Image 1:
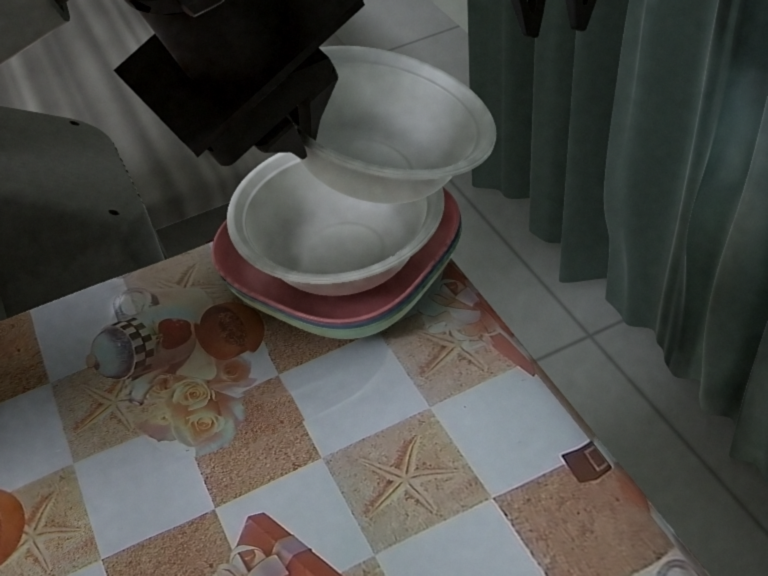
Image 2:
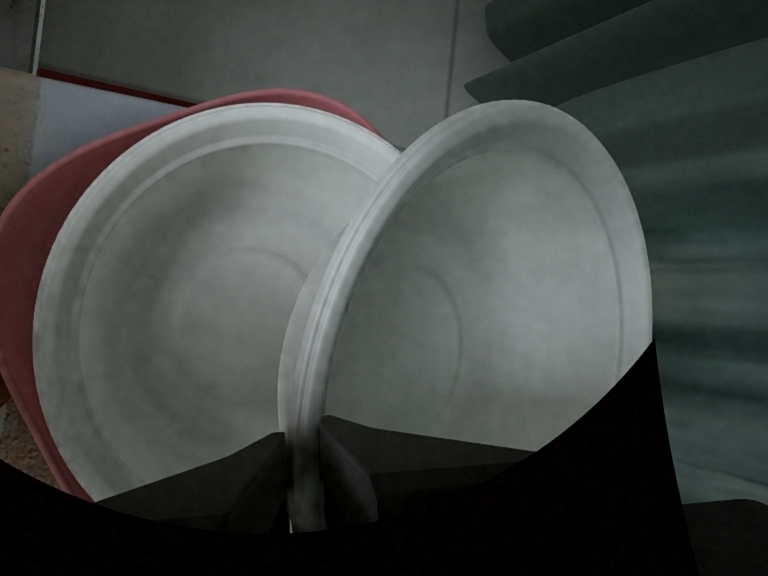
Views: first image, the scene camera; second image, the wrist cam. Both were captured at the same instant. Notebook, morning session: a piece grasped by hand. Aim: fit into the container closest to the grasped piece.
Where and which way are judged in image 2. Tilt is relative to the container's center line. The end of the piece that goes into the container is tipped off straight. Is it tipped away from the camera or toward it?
toward
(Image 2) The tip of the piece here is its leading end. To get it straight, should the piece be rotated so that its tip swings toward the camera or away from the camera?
Away from the camera
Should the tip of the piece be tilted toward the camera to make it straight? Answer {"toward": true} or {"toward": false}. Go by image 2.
{"toward": false}
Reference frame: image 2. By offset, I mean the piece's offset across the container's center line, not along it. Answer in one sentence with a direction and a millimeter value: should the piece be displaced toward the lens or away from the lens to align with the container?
It should be displaced 24.1 mm toward the lens.
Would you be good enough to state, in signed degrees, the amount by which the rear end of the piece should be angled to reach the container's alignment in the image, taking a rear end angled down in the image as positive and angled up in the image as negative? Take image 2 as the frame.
-1.9°
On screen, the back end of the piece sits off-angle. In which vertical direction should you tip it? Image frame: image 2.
Up
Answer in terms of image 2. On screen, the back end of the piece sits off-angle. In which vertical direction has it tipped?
Down
